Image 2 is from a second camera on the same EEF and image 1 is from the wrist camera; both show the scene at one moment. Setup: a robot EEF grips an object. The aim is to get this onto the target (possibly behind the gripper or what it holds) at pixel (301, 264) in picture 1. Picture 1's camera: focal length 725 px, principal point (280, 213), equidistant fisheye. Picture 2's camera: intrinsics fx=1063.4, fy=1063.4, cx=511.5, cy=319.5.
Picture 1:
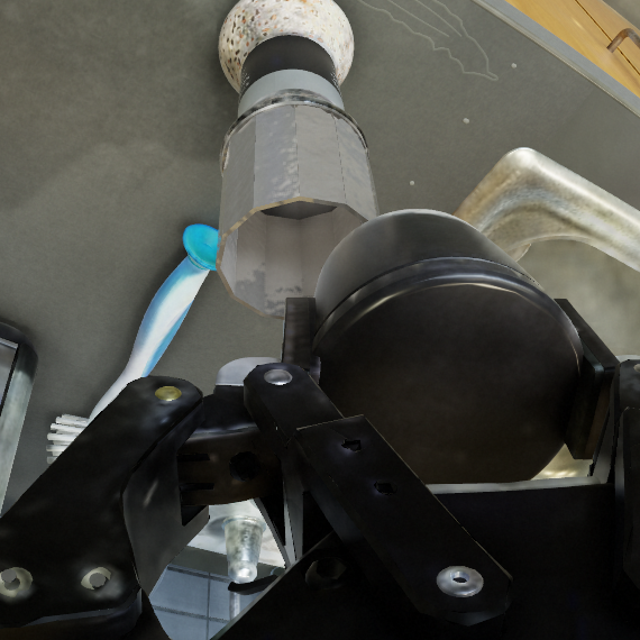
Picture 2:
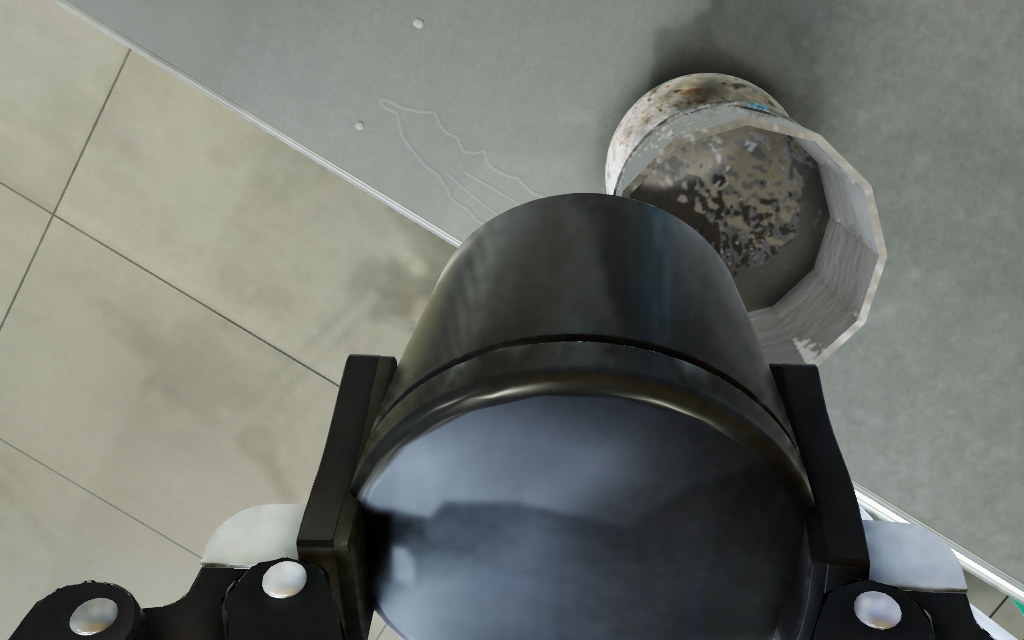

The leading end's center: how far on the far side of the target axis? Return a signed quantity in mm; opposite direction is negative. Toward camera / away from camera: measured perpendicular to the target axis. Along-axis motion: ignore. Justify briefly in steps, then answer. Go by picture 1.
Picture 1: leading end at (411, 299), target at (301, 264)
Picture 2: leading end at (584, 325), target at (744, 258)
Let g be the gap along the axis, d the offset away from picture 1's camera, and s the offset to the right in picture 1
s ≈ 28.4 mm
In picture 1 it looks 10.8 mm out along the axis: 0.69 g + 0.72 d - 0.07 s = 10.8
In picture 2 it looks -2.2 mm out along the axis: 0.21 g - 0.91 d - 0.35 s = -2.2
Solving: g = 22.1 mm, d = -3.4 mm
Answer: -3.4

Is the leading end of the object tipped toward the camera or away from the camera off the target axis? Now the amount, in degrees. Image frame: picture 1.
21 degrees away

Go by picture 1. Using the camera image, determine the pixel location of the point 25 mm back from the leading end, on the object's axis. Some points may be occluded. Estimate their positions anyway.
(425, 345)

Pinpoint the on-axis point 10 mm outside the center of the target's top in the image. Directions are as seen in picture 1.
(303, 289)

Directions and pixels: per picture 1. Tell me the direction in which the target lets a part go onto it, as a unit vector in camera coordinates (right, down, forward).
[-0.02, -0.63, 0.77]

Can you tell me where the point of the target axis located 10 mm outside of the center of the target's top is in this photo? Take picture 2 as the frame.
(750, 269)

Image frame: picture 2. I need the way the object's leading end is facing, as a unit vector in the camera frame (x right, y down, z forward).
[0.06, -0.58, 0.82]

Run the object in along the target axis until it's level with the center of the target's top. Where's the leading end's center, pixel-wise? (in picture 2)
(590, 295)

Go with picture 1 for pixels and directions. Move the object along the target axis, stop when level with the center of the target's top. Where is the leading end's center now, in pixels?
(399, 242)

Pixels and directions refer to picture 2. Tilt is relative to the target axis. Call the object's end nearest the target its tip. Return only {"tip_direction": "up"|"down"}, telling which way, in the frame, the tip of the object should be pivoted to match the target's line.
{"tip_direction": "down"}

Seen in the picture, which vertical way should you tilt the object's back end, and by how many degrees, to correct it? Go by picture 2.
Up, 21°

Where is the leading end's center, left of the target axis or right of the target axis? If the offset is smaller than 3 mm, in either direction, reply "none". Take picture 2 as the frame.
left

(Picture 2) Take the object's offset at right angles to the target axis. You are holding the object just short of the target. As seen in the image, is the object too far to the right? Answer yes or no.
No
